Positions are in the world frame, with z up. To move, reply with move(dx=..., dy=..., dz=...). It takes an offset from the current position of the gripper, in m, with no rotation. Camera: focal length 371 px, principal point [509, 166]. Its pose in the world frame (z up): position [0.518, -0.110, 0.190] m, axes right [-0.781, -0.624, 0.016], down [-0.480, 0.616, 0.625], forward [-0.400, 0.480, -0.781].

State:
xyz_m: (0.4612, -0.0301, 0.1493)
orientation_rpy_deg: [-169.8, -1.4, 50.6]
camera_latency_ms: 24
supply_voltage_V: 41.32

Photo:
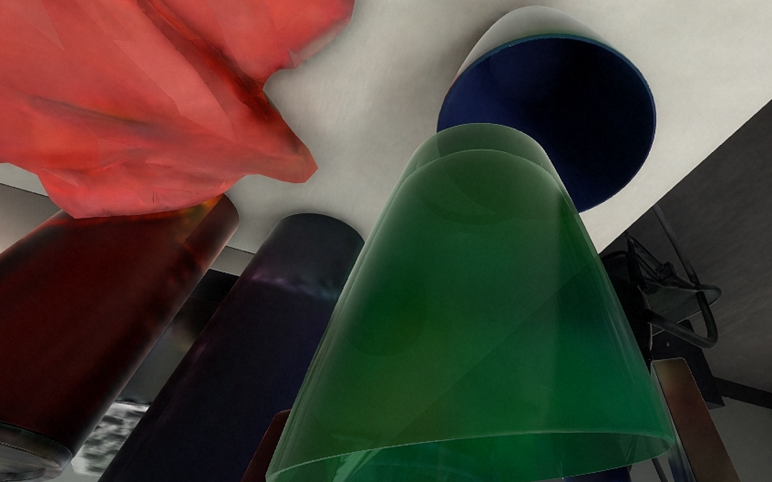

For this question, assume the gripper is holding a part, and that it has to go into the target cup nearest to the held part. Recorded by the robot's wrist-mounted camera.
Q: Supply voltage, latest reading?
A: 41.32 V
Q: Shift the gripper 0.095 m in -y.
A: move(dx=0.0000, dy=-0.0950, dz=0.0000)
